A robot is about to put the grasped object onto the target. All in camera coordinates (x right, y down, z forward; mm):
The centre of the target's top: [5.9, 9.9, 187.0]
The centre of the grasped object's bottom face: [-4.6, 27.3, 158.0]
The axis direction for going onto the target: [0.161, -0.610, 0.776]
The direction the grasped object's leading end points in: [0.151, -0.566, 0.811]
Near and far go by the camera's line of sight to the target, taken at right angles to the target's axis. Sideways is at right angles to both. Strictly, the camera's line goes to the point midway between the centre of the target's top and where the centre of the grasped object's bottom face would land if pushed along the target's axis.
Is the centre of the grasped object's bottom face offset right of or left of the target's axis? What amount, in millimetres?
5.6 mm left

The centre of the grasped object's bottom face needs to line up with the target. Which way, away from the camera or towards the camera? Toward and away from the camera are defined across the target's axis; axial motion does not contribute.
away

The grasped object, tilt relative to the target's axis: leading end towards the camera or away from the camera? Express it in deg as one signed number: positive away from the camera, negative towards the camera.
3
